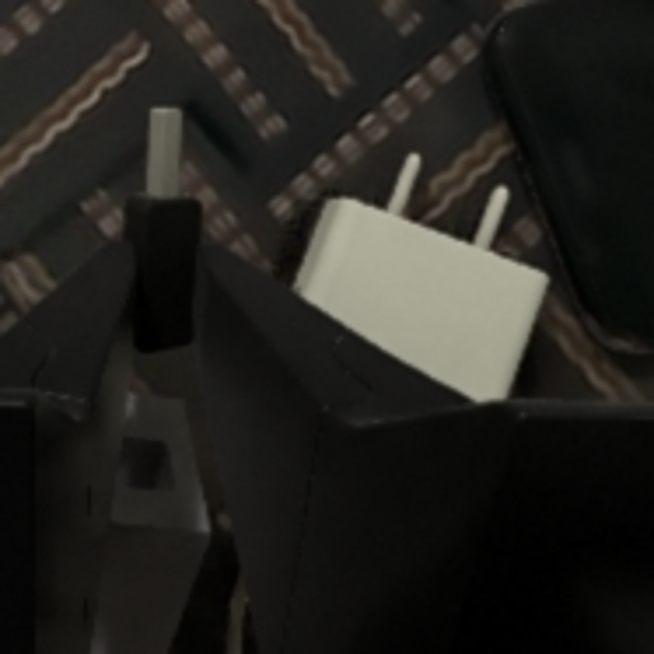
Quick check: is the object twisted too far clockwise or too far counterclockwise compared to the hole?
counterclockwise

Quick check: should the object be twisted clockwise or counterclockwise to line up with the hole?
clockwise

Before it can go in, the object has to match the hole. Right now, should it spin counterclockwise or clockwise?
clockwise

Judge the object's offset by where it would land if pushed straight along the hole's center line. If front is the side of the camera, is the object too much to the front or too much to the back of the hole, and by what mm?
Too much to the back, 7.7 mm.

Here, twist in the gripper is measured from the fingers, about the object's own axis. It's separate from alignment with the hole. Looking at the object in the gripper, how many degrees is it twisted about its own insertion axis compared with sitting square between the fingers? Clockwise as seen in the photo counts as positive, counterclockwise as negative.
-28.2°

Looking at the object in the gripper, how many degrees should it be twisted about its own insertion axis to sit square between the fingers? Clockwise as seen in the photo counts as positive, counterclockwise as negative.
28.2°

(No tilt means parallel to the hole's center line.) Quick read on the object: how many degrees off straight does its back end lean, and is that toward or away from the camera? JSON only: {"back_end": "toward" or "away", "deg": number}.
{"back_end": "away", "deg": 10.8}

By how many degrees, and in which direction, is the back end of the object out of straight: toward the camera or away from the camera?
10.8°, away from the camera

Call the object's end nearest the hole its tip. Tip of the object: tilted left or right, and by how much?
Right by 13.0°
